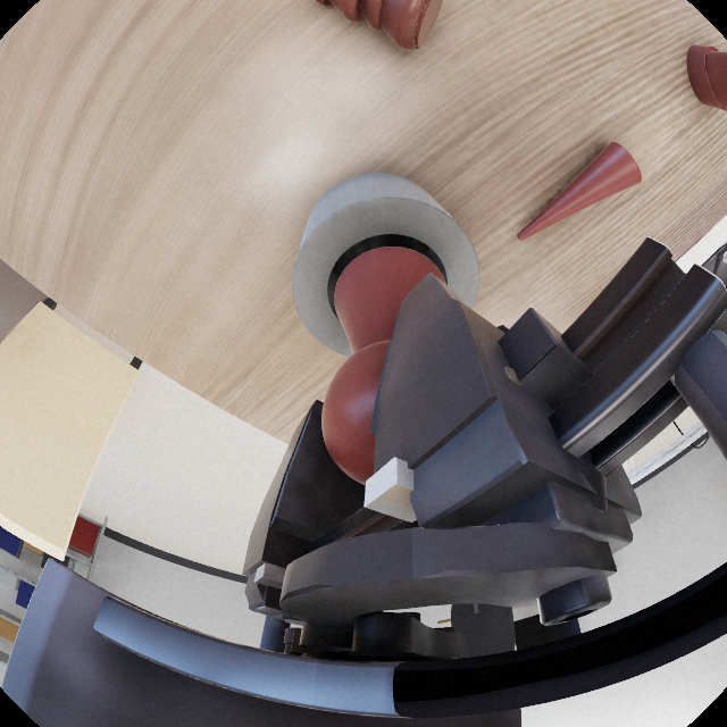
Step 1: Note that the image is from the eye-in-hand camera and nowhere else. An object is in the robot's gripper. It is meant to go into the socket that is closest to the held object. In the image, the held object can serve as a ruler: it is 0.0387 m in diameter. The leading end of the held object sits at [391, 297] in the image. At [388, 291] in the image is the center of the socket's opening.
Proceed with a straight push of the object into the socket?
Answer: No. Tilt the object's tail end 4° right and 4° away from the camera, pivoting on its leading end. Then guide it straight in.

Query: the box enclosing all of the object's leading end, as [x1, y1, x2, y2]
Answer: [335, 245, 445, 342]

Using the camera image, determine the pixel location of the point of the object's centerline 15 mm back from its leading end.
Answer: [393, 320]

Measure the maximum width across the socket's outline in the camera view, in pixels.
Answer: 121 px

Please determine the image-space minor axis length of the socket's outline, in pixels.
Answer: 104 px

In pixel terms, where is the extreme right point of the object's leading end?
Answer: [445, 287]

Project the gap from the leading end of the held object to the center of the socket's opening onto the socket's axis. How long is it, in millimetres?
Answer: 4.1 mm

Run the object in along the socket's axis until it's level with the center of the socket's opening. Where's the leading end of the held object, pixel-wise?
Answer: [389, 291]

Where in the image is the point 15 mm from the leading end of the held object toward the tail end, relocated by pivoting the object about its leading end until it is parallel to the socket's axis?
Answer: [397, 322]
